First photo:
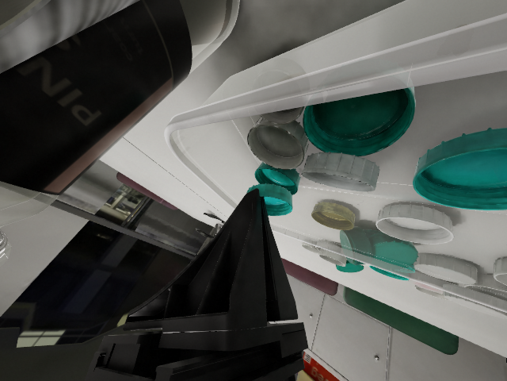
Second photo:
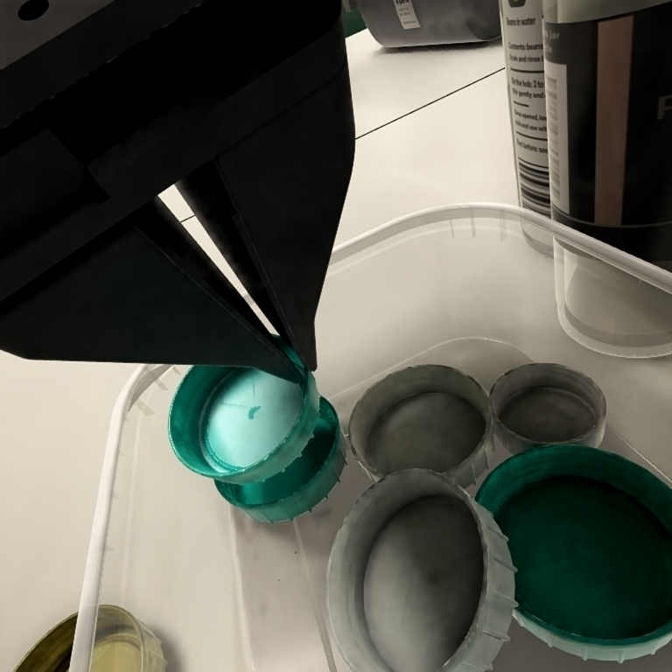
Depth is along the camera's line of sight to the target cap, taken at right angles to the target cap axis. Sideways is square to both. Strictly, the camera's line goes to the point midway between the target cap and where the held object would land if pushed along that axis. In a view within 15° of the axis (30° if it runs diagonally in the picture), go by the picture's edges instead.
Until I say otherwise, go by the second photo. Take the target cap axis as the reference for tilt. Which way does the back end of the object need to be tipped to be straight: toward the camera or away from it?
The back end needs to be tipped away from the camera.

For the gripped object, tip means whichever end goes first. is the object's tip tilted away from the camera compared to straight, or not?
yes

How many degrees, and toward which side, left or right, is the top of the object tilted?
8.7 degrees, left

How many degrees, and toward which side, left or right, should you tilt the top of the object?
8.7 degrees, right

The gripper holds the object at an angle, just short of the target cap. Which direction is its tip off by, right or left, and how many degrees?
Right, 8.7 degrees
